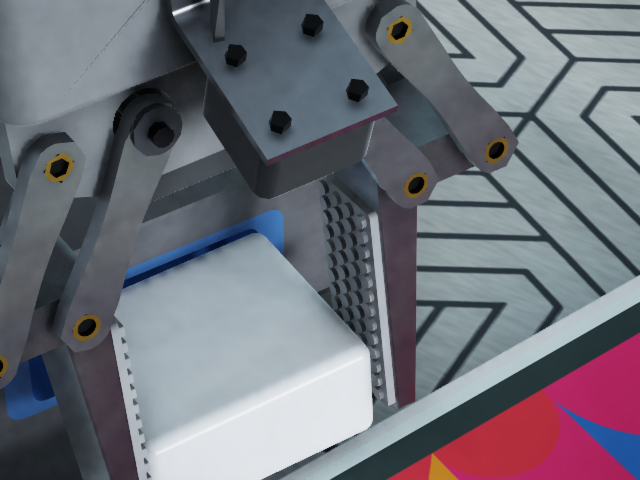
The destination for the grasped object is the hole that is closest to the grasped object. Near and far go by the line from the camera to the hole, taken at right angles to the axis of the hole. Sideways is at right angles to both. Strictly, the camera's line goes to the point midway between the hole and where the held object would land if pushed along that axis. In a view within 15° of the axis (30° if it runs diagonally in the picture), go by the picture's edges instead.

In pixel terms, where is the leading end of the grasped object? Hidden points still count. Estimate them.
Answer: (156, 311)
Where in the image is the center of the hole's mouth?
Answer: (146, 314)
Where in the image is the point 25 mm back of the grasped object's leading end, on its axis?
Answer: (208, 373)
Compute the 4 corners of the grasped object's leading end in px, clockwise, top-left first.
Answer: (40, 319), (258, 226), (265, 304), (54, 397)
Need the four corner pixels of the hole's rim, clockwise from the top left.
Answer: (23, 321), (258, 224), (260, 308), (34, 404)
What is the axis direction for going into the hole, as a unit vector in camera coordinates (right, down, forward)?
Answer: [-0.51, -0.62, 0.60]
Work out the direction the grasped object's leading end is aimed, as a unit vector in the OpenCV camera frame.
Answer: [-0.52, -0.54, 0.66]
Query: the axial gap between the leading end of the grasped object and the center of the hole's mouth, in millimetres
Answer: 2.3
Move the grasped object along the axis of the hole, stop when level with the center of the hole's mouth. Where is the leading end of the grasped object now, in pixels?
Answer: (152, 305)
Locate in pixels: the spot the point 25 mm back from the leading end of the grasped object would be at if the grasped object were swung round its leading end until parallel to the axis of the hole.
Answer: (207, 381)
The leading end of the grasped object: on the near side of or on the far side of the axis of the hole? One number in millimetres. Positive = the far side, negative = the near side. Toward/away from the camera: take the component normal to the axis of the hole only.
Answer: -1.6
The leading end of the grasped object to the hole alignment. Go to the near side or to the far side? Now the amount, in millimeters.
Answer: 1.6 mm to the far side
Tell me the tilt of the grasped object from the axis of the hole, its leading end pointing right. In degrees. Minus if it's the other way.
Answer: -3
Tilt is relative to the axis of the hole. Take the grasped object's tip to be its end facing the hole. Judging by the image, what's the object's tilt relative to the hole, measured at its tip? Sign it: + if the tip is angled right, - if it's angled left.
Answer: -3°
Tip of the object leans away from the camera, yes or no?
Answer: Yes
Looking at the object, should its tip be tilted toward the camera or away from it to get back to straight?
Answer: toward
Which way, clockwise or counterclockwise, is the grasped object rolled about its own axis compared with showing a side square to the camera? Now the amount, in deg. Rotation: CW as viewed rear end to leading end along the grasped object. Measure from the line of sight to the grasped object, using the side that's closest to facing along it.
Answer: 23° clockwise
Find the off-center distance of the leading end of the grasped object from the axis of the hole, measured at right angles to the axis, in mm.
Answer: 2.9
